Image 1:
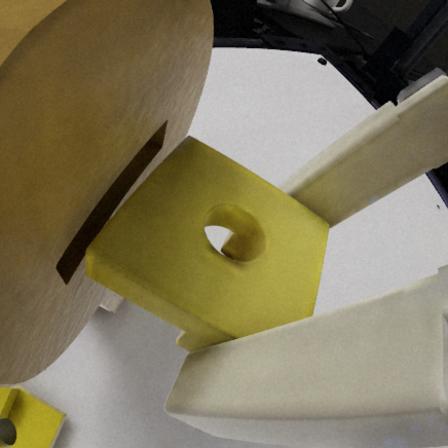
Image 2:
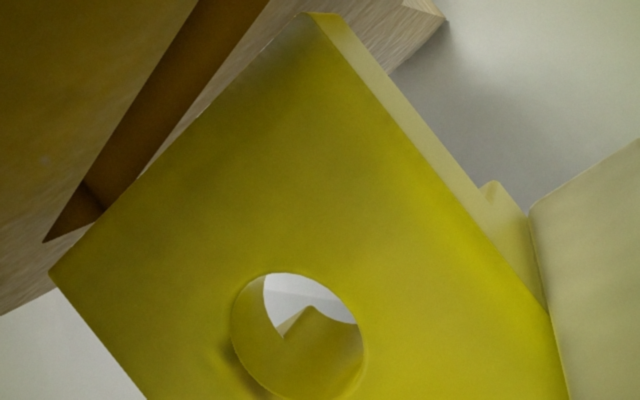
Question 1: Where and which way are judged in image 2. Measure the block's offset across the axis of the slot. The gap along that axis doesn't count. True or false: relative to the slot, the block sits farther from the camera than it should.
False

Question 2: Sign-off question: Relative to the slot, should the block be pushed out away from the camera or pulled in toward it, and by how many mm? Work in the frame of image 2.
Out away from the camera, 2.6 mm

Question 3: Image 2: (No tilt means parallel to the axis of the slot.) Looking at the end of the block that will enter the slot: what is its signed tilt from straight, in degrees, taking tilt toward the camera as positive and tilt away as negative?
4°

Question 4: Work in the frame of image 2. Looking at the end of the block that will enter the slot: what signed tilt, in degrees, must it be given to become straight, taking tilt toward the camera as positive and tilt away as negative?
-4°
